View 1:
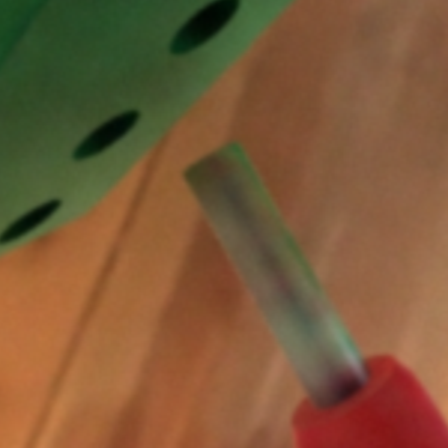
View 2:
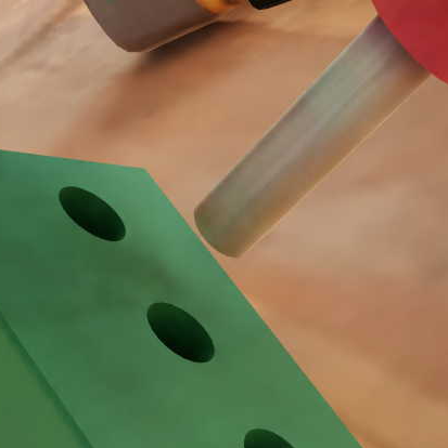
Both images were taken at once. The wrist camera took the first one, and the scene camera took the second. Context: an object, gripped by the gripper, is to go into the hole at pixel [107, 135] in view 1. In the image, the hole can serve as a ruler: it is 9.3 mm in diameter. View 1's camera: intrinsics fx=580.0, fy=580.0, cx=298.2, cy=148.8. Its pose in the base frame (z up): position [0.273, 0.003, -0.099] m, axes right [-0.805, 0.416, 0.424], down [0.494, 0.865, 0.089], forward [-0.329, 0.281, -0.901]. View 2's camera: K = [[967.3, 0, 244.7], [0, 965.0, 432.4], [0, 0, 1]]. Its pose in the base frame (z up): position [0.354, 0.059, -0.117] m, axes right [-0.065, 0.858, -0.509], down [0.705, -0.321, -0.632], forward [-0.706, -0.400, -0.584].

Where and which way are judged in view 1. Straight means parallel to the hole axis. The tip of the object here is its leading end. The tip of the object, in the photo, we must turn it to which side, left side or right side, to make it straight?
left

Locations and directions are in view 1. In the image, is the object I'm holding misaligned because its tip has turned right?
Yes

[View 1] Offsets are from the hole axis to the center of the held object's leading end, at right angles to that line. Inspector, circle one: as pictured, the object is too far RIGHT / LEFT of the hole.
Right

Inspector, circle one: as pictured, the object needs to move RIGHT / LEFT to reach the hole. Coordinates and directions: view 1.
Left
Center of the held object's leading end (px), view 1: (210, 157)
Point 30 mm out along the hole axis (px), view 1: (267, 335)
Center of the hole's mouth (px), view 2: (181, 332)
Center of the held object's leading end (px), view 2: (219, 231)
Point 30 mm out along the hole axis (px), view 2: (352, 129)
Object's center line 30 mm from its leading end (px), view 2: (409, 39)
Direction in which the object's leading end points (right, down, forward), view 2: [-0.62, 0.49, 0.61]
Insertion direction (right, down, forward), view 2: [-0.60, 0.62, 0.52]
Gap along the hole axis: 9.7 mm
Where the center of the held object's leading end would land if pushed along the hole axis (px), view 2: (172, 289)
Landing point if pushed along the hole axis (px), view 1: (159, 95)

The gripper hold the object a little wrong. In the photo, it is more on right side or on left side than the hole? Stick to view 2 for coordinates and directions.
Left side
